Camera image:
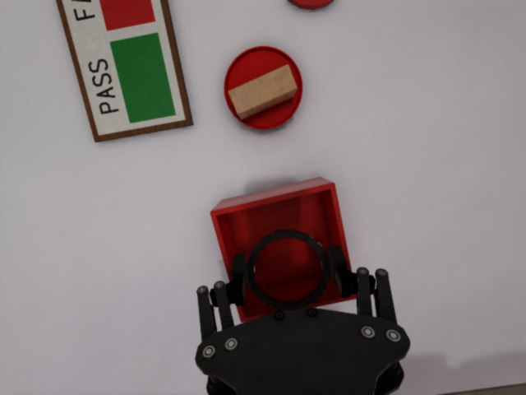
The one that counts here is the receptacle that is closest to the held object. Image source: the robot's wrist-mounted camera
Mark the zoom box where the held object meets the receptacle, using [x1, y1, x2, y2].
[200, 155, 440, 395]
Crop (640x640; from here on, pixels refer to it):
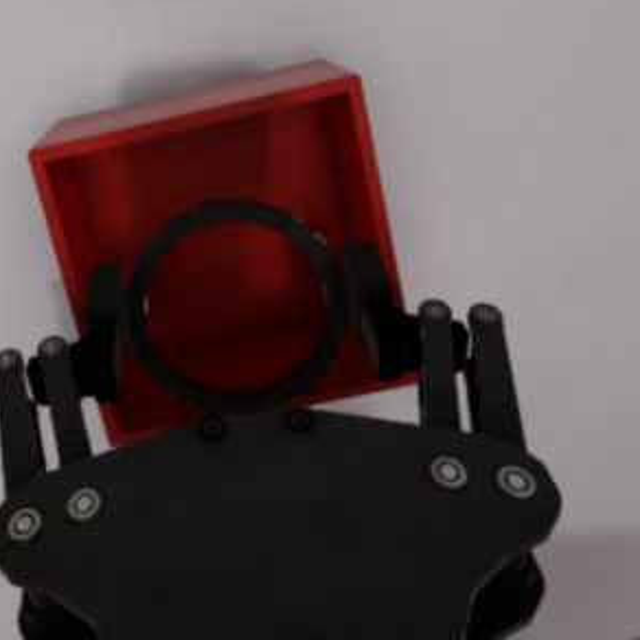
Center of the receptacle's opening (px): (228, 271)
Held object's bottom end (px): (235, 303)
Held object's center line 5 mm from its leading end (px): (236, 310)
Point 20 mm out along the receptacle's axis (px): (233, 303)
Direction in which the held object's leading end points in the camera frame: [0.04, -0.10, 0.99]
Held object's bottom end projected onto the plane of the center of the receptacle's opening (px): (232, 286)
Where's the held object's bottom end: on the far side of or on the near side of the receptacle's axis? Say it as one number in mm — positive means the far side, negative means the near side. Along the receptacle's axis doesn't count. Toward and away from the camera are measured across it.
4.4
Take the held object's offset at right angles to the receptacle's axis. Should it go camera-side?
Yes.
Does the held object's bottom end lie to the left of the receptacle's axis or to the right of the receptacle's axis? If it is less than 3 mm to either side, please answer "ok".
ok
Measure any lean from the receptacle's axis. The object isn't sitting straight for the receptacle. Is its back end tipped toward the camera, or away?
Toward
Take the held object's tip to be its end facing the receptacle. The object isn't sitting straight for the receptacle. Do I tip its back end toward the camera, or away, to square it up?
Away
